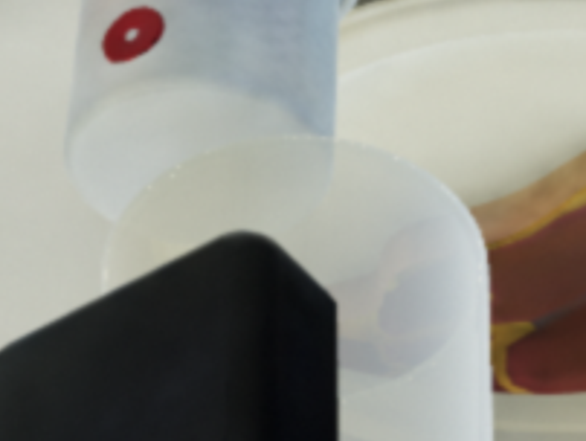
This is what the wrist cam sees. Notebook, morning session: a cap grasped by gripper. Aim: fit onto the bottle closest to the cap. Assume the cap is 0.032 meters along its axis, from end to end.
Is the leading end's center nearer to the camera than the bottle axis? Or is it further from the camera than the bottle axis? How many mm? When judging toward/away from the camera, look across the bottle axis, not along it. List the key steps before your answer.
Leading end at (294, 277), bottle at (197, 171)
Gap along the axis ≈ 4.9 mm
Pushed straight on, it lands at (298, 216)
Its miss has a component of 36.8 px further from the camera
Scale that way ≈ 9.45 px/mm
Offset = 36.8 / 9.45 = 3.9 mm
Final answer: further, 3.9 mm
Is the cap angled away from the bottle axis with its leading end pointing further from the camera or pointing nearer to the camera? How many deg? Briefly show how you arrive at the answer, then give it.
Leading end at (294, 277)
10 mm back along its center line: (296, 394)
If it were straight, that would be at (286, 410)
The difference has a component of 15.3 px nearer to the camera
At about 8.88 px/mm, that's 15.3 / 8.88 = 1.7 mm
Its back end leans asin(1.7 / 10) = 10° that way, so its leading end points further from the camera
Final answer: further, 10°
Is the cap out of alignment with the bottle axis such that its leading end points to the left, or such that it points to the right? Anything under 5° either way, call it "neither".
neither
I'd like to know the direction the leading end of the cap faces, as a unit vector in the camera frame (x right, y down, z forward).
[0.00, -0.68, 0.74]
